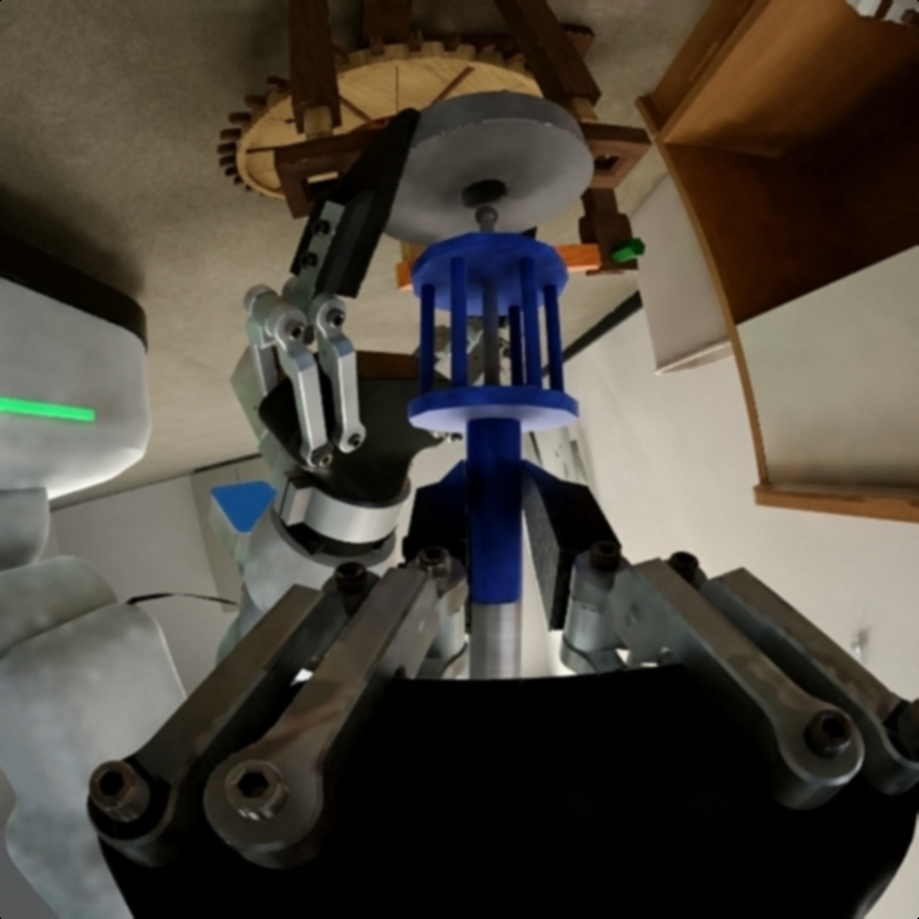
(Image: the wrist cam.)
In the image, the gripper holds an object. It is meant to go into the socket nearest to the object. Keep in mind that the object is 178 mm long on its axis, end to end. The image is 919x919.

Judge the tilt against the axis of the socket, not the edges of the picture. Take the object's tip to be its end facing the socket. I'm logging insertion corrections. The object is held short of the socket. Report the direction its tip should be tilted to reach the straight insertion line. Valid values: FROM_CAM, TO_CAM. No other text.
TO_CAM
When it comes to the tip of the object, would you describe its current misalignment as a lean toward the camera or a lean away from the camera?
Away
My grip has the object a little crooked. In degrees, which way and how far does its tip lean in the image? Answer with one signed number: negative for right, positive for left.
-10°
